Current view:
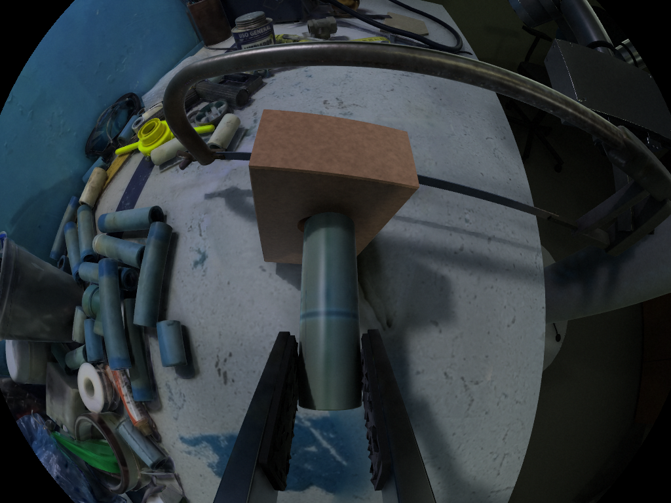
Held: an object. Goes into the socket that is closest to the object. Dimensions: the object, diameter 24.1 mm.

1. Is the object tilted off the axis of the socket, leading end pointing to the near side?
No
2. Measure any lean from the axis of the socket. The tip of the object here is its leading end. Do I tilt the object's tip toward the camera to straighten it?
Yes.
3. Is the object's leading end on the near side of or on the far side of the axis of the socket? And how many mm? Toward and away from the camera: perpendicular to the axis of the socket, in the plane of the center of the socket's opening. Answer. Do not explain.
Near side, 9.8 mm
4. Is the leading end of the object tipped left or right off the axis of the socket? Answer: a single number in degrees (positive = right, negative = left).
0
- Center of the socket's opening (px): (321, 226)
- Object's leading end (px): (329, 226)
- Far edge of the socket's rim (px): (321, 236)
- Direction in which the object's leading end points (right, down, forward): [-0.01, -0.89, 0.46]
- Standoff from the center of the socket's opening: 4.4 mm
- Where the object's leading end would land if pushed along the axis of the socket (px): (329, 218)
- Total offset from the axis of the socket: 10.6 mm
